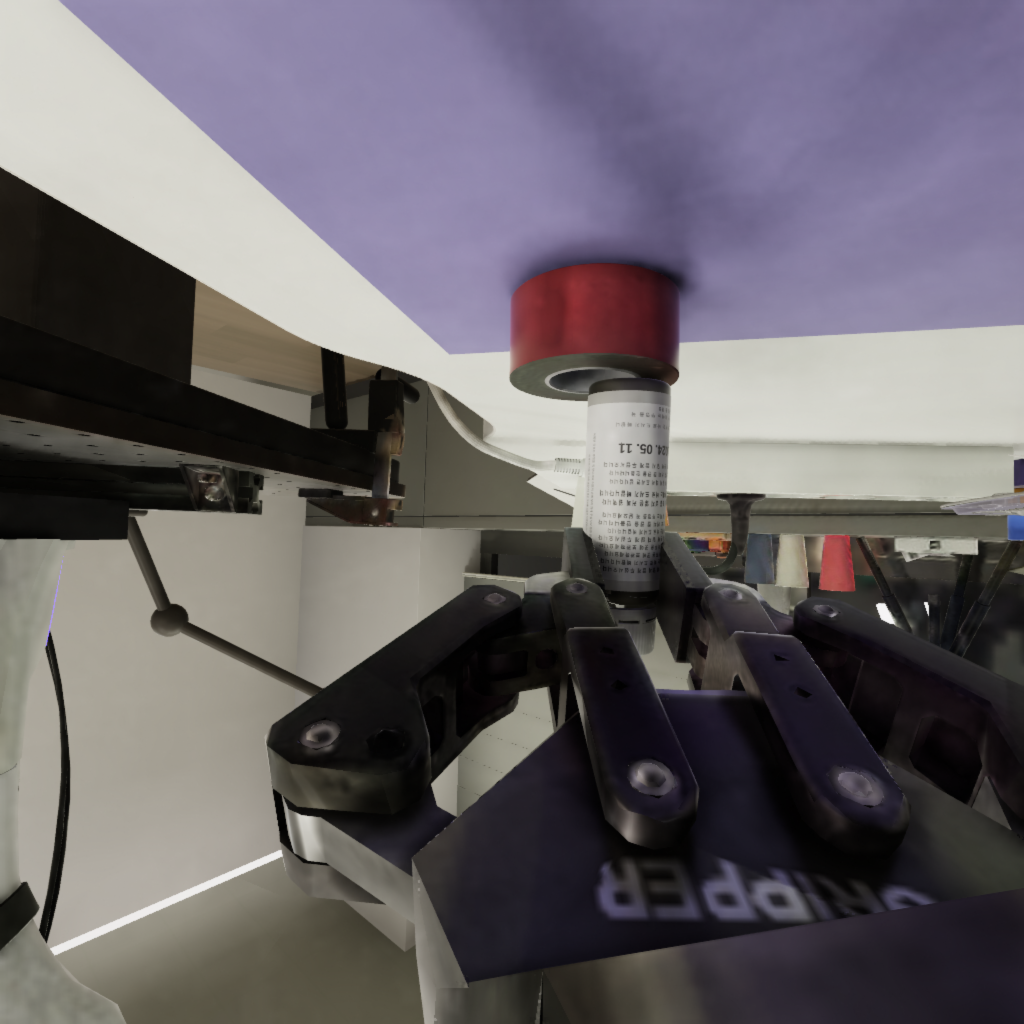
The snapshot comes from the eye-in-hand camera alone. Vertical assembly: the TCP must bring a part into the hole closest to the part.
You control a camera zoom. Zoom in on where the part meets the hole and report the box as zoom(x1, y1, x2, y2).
zoom(440, 290, 810, 660)
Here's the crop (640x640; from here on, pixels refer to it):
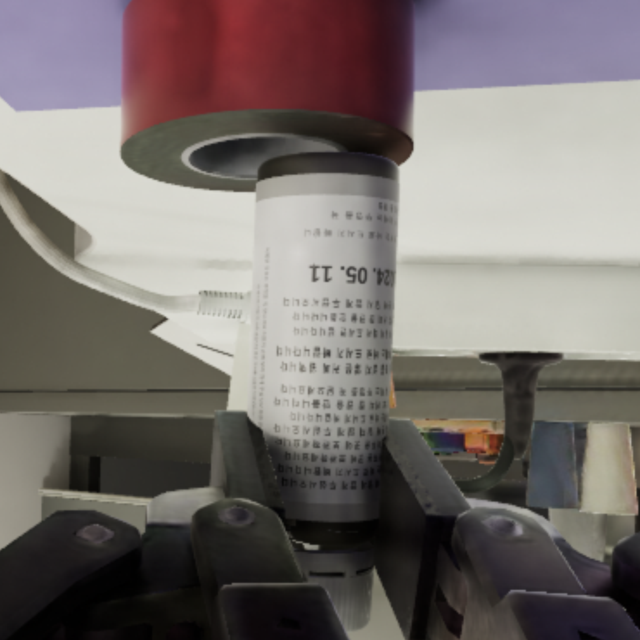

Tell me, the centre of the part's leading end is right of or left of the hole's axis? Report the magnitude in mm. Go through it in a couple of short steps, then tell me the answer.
Leading end at (327, 163), hole at (264, 159)
Gap along the axis ≈ 3.1 mm
Pushed straight in, it lands at (328, 145)
Its miss has a component of 63.9 px right
Scale that way ≈ 5.82 px/mm
Offset = 63.9 / 5.82 = 11.0 mm
Answer: Right, 11.0 mm

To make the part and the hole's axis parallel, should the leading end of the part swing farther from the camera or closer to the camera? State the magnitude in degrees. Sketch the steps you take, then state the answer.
If it were straight, the part would be seen about 75° from end-on
It's seen about 80° from end-on
Its back end leans 80 - 75 = 5° farther from the camera, so its leading end points closer to the camera
Answer: Farther, 5°

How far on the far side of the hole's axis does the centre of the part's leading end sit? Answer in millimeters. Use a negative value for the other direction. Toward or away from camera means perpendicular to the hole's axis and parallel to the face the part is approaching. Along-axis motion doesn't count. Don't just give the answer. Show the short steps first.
Leading end at (327, 163), hole at (264, 159)
Gap along the axis ≈ 3.1 mm
Pushed straight in, it lands at (328, 145)
Its miss has a component of 12.4 px closer to the camera
Scale that way ≈ 1.61 px/mm
Offset = 12.4 / 1.61 = 7.7 mm
Answer: -7.7

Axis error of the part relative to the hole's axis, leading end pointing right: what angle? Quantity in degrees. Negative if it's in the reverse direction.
1

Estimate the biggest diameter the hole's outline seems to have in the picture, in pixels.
150 px

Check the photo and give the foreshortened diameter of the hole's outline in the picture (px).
41 px

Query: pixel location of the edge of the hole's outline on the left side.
(189, 160)

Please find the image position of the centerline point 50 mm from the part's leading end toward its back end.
(314, 456)

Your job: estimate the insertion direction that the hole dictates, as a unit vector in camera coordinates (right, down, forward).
[0.03, -1.00, 0.04]

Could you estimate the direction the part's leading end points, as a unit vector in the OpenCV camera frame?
[0.03, -1.00, -0.05]

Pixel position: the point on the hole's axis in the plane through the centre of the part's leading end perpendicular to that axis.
(263, 175)
